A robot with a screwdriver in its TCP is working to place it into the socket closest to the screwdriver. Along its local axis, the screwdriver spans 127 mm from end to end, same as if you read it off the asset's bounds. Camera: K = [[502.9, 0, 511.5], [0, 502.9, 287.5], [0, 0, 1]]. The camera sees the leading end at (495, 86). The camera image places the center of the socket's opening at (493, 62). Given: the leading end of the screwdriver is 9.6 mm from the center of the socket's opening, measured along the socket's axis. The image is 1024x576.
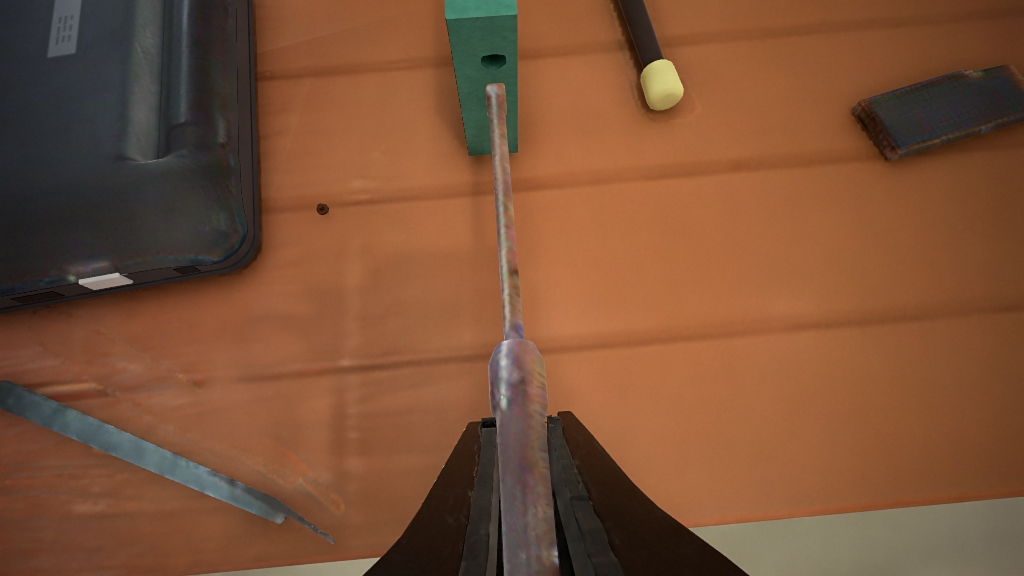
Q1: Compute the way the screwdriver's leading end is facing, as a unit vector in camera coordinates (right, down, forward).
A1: [-0.07, -0.90, 0.42]
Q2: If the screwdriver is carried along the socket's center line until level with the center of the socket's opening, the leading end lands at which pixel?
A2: (492, 57)
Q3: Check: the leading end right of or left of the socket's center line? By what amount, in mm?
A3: 0.1 mm left
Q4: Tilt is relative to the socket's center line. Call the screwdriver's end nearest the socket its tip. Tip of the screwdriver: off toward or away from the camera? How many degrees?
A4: Away, 6.1°
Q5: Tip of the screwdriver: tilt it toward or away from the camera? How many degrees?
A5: Toward, 6.1°
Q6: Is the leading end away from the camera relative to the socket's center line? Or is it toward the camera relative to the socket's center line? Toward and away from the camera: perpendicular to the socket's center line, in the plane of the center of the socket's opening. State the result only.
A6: toward
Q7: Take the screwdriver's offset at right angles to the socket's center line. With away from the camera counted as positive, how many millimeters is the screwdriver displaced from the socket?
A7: -1.8 mm
